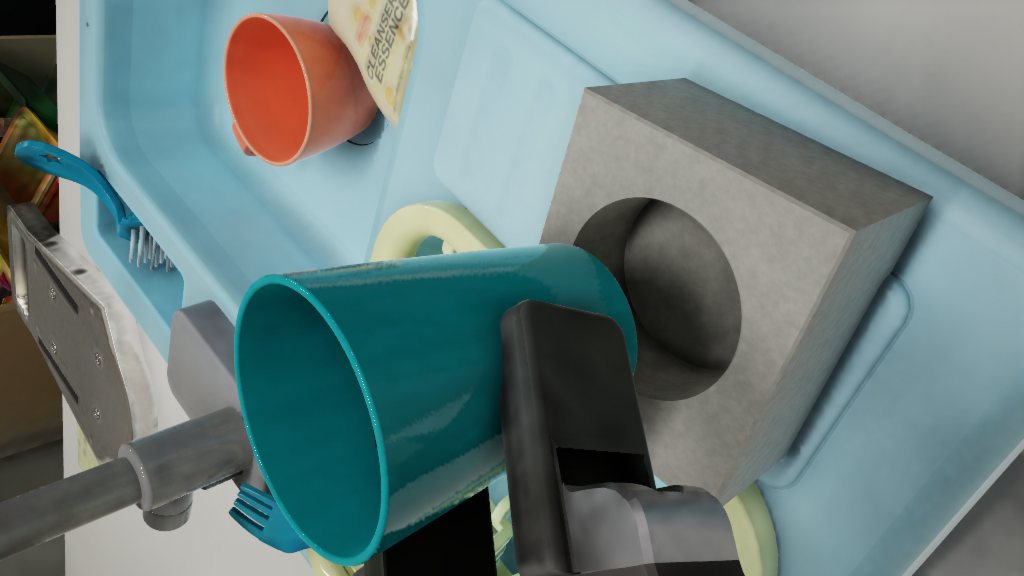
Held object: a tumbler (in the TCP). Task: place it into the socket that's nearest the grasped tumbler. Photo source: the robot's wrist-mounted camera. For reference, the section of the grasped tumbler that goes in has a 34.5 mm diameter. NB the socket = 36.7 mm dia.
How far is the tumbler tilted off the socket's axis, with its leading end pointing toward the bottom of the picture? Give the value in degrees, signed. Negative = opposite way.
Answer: 2
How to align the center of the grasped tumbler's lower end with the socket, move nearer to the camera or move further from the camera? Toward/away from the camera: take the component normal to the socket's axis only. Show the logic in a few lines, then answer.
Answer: Leading end at [571, 327], socket at [646, 301]
Gap along the axis ≈ 9.3 mm
Pushed straight in, it lands at [604, 314]
Its miss has a component of 44.4 px further from the camera
Scale that way ≈ 4.3 px/mm
Offset = 44.4 / 4.3 = 10.3 mm
So: nearer
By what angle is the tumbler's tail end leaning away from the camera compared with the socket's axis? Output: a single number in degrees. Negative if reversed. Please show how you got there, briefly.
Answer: Leading end at [571, 327]
50 mm back along its center line: [320, 415]
If it were straight, that would be at [334, 424]
The difference has a component of 10.5 px further from the camera
At about 3.62 px/mm, that's 10.5 / 3.62 = 2.9 mm
Its tail end leans asin(2.9 / 50) = 3° that way, so its leading end points nearer to the camera
So: 3
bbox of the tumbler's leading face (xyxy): [512, 242, 640, 411]
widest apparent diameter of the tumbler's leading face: 175 px
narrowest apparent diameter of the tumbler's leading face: 119 px
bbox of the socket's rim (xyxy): [566, 197, 740, 400]
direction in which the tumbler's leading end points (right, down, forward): [0.74, -0.21, 0.64]
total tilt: 4 deg
